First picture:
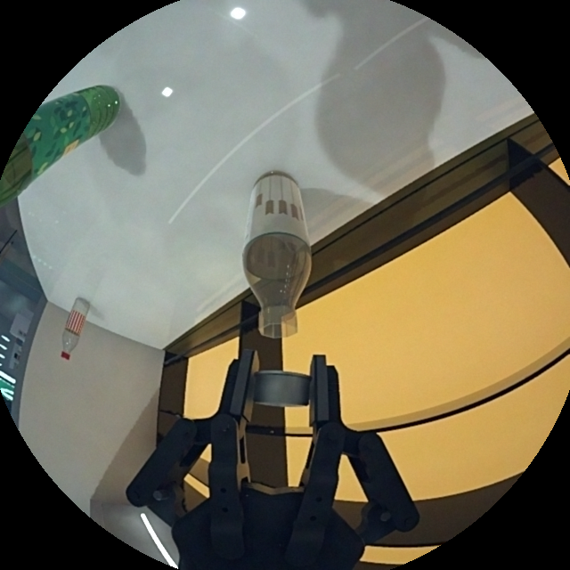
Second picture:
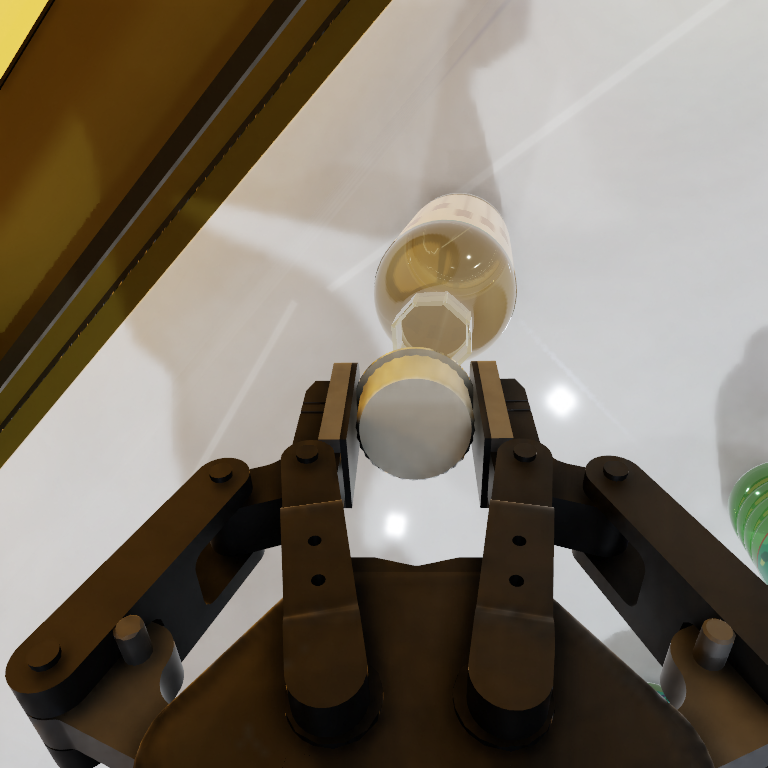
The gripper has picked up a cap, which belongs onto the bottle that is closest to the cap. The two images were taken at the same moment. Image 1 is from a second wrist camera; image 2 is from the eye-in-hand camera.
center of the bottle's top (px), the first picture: (278, 331)
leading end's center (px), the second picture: (414, 404)
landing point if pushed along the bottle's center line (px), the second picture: (425, 364)
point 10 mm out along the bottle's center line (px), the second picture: (428, 350)
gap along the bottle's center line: 32.1 mm
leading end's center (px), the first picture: (283, 377)
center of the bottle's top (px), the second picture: (431, 339)
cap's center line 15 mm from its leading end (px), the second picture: (415, 428)

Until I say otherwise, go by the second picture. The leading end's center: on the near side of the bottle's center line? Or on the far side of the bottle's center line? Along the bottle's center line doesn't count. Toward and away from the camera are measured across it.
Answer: far side

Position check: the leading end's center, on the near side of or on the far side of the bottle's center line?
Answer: far side
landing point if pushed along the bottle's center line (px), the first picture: (281, 325)
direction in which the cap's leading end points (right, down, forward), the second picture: [0.04, -0.38, 0.92]
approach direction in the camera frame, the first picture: [-0.04, -0.81, 0.58]
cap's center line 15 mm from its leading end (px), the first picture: (280, 403)
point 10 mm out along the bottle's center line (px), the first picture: (279, 345)
